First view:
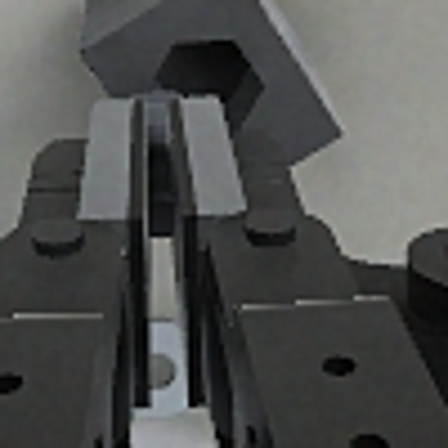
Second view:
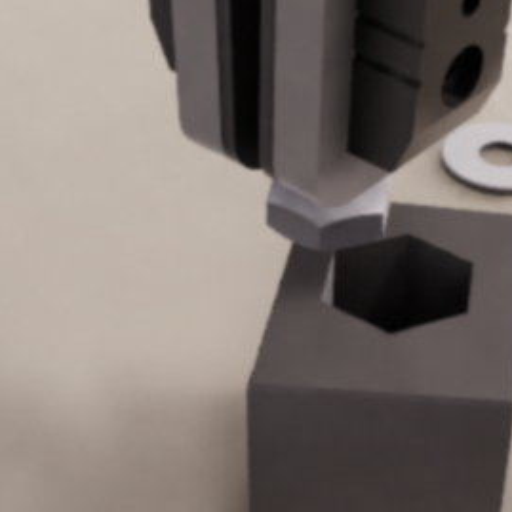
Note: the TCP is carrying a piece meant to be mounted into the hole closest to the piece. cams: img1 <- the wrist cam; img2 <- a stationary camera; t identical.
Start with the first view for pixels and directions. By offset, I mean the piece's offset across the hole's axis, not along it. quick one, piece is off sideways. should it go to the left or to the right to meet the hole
to the right
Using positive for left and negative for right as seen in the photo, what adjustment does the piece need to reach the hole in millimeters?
-7.3 mm
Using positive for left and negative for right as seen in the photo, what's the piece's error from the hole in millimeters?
+7.3 mm
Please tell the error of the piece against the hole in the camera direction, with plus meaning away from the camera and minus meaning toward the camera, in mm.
+2.6 mm
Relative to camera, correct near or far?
Near
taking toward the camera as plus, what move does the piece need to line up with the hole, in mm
+2.6 mm
